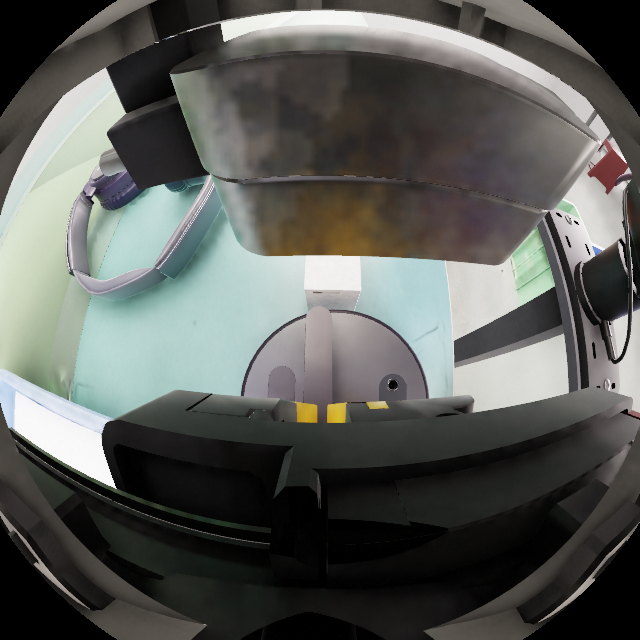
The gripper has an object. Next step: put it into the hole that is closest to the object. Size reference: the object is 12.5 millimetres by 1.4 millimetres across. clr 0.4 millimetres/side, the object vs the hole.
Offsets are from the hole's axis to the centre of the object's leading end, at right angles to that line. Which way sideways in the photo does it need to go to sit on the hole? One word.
right

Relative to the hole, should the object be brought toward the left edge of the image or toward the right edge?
It should be brought toward the right edge.

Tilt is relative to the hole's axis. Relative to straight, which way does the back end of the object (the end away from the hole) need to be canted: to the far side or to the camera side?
Far side
